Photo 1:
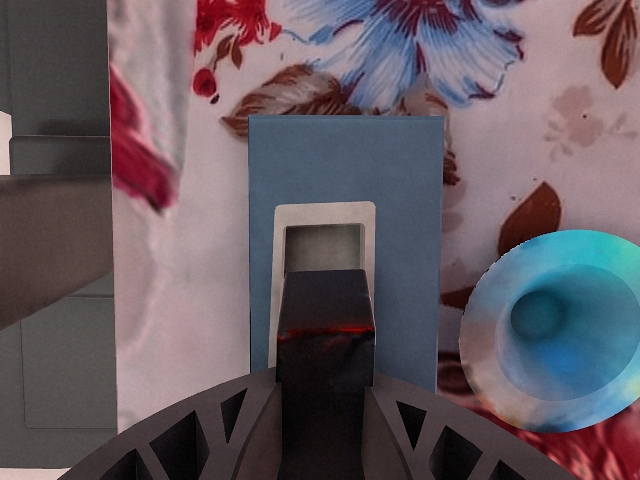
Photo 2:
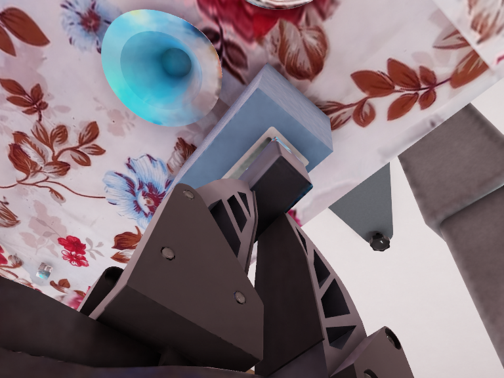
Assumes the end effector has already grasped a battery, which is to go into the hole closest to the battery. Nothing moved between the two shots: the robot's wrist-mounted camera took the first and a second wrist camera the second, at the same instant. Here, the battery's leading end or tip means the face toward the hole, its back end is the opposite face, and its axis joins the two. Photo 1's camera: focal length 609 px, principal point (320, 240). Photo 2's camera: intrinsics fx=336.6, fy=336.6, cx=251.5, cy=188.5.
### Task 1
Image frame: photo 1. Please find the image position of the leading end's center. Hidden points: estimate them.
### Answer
(320, 357)
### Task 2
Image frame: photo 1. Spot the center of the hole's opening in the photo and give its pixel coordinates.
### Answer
(319, 320)
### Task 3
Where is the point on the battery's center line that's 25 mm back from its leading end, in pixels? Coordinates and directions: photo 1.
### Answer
(320, 431)
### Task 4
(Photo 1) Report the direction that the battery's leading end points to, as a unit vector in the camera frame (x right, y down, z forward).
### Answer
[0.00, -0.35, 0.93]
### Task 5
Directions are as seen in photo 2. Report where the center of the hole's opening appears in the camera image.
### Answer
(254, 179)
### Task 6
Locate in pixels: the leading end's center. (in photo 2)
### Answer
(259, 182)
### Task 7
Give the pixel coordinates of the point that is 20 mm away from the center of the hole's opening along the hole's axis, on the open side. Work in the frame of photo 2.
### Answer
(248, 204)
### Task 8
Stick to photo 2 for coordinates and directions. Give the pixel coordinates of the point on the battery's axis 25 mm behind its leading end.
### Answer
(262, 208)
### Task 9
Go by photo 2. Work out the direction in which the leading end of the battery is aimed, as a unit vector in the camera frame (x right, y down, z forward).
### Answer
[-0.02, -0.42, 0.91]
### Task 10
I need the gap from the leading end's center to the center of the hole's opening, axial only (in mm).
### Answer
9 mm
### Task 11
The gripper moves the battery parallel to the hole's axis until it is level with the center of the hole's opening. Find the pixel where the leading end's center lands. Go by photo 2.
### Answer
(262, 171)
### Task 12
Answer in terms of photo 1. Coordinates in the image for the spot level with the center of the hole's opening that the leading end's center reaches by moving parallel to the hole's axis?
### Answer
(320, 345)
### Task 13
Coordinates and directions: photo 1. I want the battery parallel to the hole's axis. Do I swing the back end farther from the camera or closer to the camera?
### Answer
closer
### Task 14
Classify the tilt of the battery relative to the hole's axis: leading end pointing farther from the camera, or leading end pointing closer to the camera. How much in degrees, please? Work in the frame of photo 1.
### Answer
closer, 14°
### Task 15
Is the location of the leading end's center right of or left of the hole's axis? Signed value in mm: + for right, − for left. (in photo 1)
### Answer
0
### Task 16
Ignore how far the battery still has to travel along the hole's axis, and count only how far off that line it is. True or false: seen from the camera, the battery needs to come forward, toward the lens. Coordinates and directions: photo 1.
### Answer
True
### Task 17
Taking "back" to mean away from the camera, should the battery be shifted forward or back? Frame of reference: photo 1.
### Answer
forward
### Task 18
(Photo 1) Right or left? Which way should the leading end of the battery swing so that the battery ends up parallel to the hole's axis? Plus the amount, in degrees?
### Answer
left, 1°
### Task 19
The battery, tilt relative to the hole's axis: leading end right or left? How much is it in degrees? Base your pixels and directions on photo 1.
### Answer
right, 1°
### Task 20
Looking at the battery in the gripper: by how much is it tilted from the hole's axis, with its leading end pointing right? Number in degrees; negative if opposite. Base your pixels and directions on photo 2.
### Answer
-7
